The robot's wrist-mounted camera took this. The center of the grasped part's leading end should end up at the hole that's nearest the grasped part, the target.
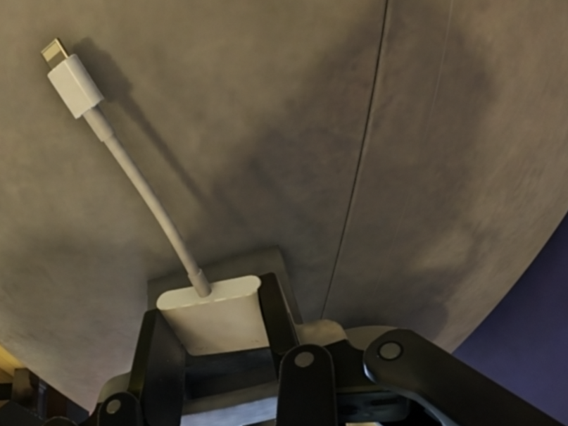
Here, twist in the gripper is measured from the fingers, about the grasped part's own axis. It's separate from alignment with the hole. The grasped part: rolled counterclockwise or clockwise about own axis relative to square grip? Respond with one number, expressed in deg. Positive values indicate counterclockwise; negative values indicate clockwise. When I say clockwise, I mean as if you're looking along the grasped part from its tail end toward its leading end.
-11
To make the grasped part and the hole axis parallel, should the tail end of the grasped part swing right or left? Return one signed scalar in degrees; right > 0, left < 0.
7
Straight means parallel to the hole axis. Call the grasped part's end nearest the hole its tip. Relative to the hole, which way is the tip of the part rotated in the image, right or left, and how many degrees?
Right, 7 degrees
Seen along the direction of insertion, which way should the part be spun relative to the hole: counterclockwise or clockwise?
It should be spun counterclockwise.
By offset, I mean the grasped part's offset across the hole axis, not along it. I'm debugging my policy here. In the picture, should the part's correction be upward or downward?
Downward
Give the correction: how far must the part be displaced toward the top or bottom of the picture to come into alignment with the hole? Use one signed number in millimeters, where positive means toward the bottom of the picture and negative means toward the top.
+11.1 mm
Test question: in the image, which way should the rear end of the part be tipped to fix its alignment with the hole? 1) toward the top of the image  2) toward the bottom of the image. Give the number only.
2
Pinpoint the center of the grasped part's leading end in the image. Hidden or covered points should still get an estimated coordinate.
(233, 343)
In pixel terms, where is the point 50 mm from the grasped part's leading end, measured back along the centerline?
(174, 240)
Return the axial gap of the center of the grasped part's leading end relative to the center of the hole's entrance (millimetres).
4.9 mm
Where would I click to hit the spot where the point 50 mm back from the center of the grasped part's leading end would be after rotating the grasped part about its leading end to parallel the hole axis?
(186, 265)
